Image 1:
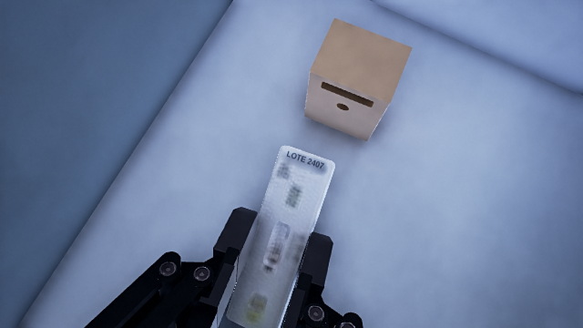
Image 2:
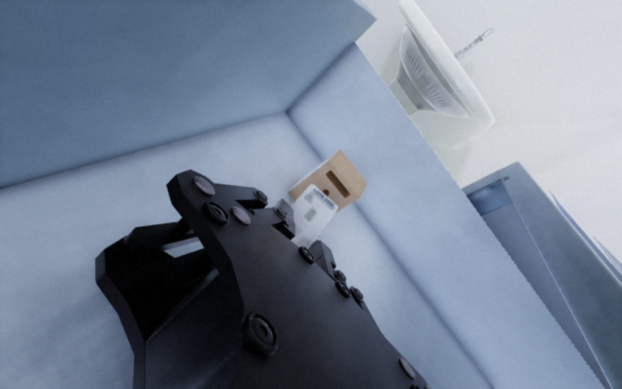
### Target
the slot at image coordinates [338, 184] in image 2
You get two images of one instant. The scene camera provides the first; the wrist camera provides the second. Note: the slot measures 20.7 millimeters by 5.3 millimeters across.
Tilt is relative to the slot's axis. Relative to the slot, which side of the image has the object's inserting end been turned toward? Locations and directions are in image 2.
Right
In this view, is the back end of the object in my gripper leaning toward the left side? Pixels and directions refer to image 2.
Yes
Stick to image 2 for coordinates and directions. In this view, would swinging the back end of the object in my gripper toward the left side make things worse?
Yes
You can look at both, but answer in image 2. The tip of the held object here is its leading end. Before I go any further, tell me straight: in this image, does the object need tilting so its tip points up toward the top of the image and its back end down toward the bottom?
No
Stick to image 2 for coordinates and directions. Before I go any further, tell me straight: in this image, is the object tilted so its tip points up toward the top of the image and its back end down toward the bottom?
Yes
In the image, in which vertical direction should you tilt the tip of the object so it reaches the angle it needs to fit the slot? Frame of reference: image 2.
Down
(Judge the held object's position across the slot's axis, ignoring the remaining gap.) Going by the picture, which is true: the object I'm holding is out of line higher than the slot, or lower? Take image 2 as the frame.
higher
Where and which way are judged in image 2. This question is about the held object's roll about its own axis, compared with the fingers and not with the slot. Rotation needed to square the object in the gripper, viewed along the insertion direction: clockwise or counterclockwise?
Clockwise
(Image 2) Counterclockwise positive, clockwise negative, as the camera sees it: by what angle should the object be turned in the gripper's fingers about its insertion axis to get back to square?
-11°
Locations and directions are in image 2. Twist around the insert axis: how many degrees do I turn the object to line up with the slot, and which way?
10°, clockwise
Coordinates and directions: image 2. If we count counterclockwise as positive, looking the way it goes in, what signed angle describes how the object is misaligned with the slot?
10°
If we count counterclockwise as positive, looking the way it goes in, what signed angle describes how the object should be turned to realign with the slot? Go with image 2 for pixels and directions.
-10°
